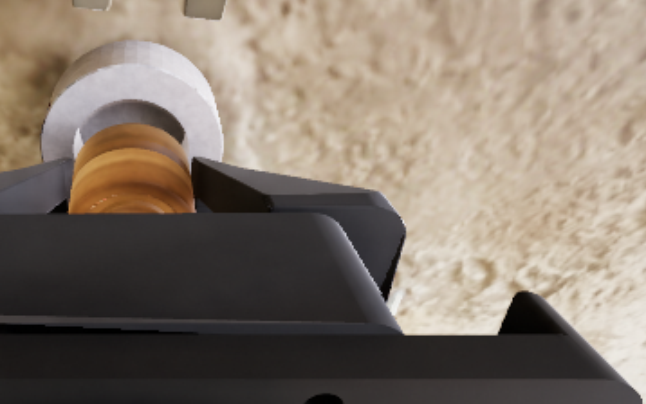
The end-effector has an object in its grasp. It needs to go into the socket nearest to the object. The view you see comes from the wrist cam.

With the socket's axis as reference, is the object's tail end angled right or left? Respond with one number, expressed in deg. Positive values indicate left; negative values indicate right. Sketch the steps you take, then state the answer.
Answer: Leading end at x=131, y=168
10 mm back along its center line: x=131, y=190
If it were straight, that would be at x=131, y=187
The difference has a component of 0.8 px right
At about 3.59 px/mm, that's 0.8 / 3.59 = 0.2 mm
Its tail end leans asin(0.2 / 10) = 1° that way, so its leading end points left
Answer: -1
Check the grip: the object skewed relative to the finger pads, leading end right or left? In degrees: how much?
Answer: 0°
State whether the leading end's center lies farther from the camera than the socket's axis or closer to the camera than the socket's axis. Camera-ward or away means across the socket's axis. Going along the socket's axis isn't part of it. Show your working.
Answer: Leading end at x=131, y=168, socket at x=131, y=152
Gap along the axis ≈ 5.9 mm
Pushed straight in, it lands at x=132, y=157
Its miss has a component of 5.6 px farther from the camera
Scale that way ≈ 2.86 px/mm
Offset = 5.6 / 2.86 = 2.0 mm
Answer: Farther
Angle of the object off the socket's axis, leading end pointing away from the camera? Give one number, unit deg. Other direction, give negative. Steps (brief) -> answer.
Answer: Leading end at x=131, y=168
10 mm back along its center line: x=131, y=190
If it were straight, that would be at x=131, y=187
The difference has a component of 3.4 px farther from the camera
At about 2.97 px/mm, that's 3.4 / 2.97 = 1.1 mm
Its tail end leans asin(1.1 / 10) = 6° that way, so its leading end points closer to the camera
Answer: -6
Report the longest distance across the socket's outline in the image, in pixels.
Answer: 116 px
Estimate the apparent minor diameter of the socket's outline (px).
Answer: 100 px
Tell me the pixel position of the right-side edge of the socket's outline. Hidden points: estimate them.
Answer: x=189, y=154
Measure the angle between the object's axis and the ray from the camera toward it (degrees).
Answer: 38°
